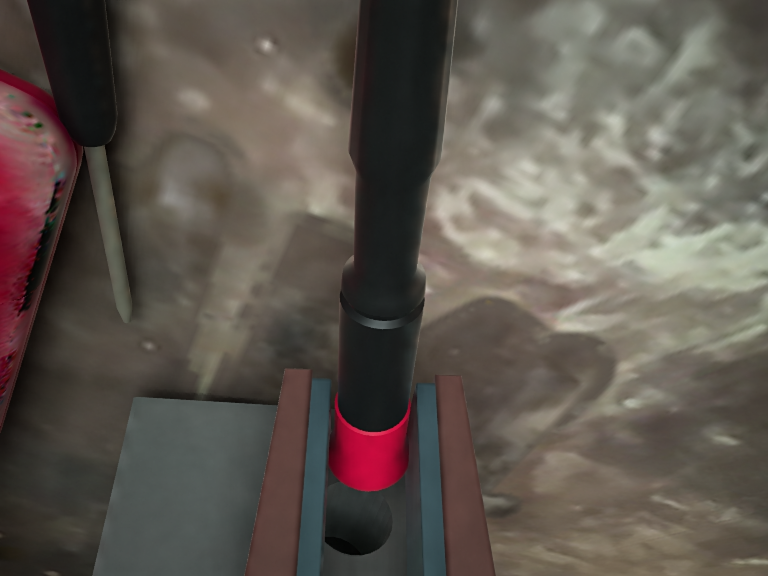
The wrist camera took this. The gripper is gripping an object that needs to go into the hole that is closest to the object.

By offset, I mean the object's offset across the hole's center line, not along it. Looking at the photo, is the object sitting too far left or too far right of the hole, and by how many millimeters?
Too far left, 2 mm
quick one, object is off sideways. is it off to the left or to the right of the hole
to the left
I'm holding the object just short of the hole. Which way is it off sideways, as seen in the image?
Left.
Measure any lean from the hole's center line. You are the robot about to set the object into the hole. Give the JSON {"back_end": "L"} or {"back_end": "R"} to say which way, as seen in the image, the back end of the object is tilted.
{"back_end": "L"}
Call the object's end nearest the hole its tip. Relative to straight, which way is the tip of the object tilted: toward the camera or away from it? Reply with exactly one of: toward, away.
away
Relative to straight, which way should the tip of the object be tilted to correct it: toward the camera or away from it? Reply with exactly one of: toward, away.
toward
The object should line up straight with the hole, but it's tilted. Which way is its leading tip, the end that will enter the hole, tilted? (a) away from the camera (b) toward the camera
a
